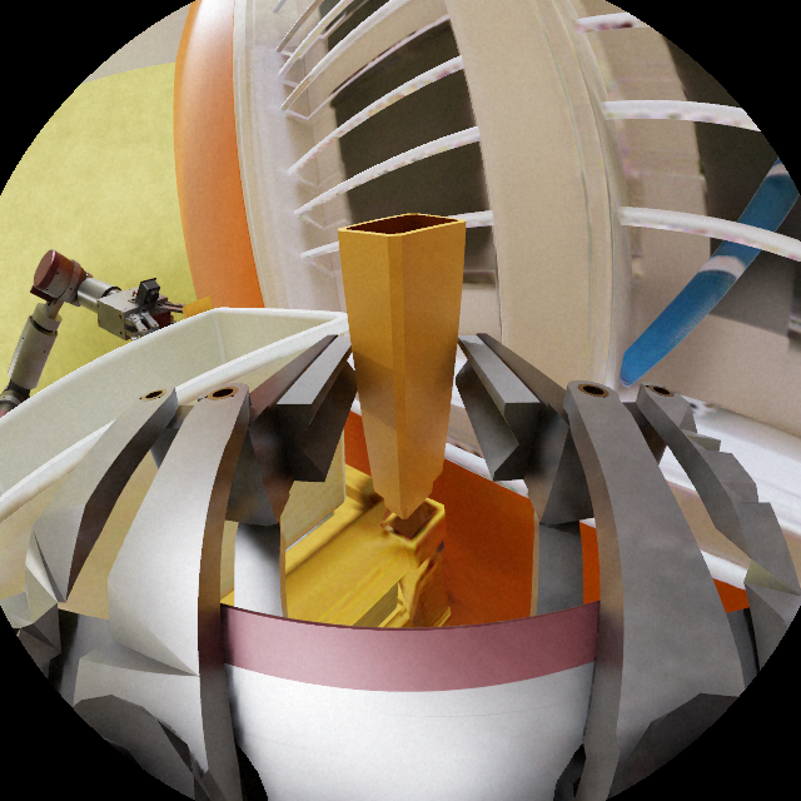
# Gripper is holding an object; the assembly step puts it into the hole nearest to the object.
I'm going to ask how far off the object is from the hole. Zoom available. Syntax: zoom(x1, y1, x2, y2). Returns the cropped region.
zoom(230, 330, 510, 610)
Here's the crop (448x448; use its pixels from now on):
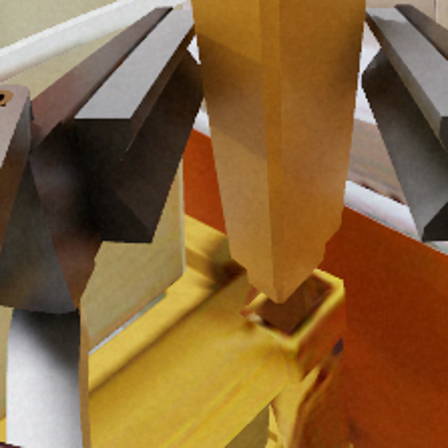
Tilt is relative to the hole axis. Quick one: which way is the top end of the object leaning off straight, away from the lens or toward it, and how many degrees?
Toward the lens, 17°
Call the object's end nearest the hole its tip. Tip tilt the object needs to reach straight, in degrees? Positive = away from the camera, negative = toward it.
-17°
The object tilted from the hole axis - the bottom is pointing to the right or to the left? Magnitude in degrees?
5° left
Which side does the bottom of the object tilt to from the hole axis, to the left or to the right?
Left
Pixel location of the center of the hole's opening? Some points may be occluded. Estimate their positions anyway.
(291, 298)
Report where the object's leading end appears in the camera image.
(286, 268)
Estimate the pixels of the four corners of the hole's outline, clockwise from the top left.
(250, 311), (296, 269), (331, 285), (286, 332)
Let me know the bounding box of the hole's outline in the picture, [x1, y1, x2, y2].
[250, 269, 331, 332]
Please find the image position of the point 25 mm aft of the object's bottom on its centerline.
(286, 229)
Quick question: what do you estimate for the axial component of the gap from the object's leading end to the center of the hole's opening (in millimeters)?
16
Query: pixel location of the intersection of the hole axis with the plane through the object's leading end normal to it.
(286, 268)
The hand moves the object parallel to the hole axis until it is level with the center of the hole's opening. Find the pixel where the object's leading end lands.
(292, 298)
